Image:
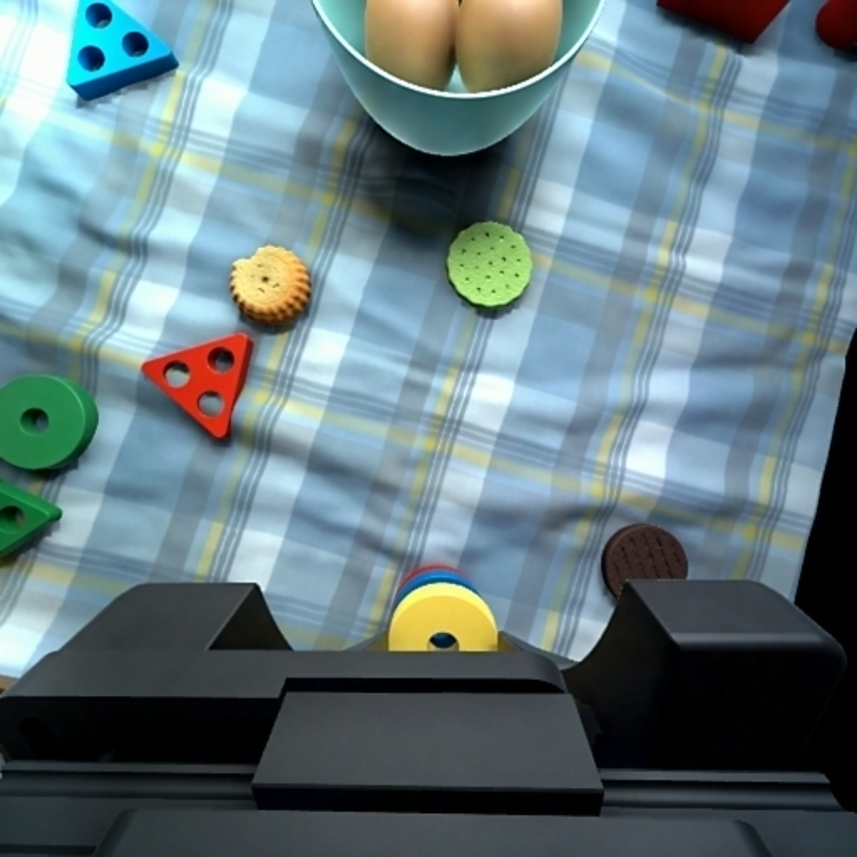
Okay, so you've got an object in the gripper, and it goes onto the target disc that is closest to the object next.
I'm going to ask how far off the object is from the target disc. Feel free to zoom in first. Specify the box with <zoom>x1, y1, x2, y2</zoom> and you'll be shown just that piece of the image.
<zoom>310, 520, 560, 770</zoom>
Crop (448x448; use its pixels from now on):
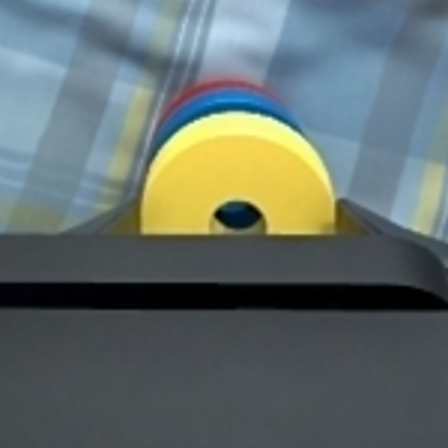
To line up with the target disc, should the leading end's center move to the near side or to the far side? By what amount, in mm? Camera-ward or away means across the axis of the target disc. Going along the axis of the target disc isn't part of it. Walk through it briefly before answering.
Leading end at [237, 203], target disc at [232, 186]
Gap along the axis ≈ 16.2 mm
Pushed straight on, it lands at [232, 169]
Its miss has a component of 16.9 px to the near side
Scale that way ≈ 3.88 px/mm
Offset = 16.9 / 3.88 = 4.4 mm
=> far side, 4.4 mm
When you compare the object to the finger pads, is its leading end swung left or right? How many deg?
0°
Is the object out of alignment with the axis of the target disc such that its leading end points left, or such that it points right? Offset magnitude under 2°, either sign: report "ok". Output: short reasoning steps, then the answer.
Leading end at [237, 203]
10 mm back along its center line: [238, 233]
If it were straight, that would be at [241, 228]
The difference has a component of 4.3 px left
At about 4.54 px/mm, that's 4.3 / 4.54 = 0.9 mm
Its tail end leans asin(0.9 / 10) = 5° that way, so its leading end points right
=> right
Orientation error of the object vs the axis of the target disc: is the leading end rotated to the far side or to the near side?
near side
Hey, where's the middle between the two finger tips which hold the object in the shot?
[234, 215]
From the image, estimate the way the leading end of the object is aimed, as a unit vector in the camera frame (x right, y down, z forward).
[0.03, -0.08, 1.00]
